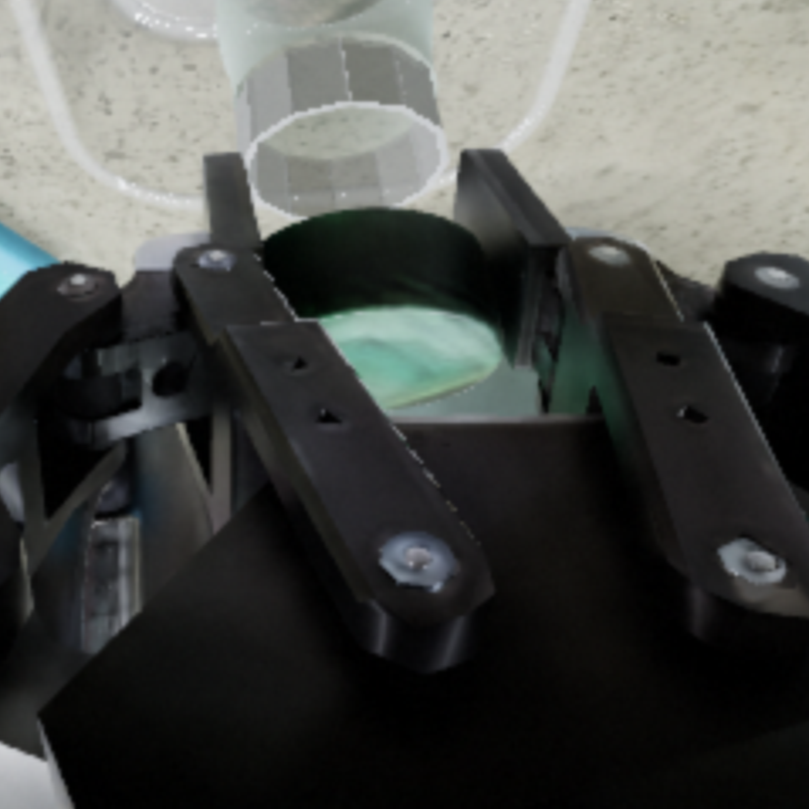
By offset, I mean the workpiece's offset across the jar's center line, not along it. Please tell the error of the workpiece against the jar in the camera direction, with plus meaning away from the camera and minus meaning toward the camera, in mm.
+8.5 mm
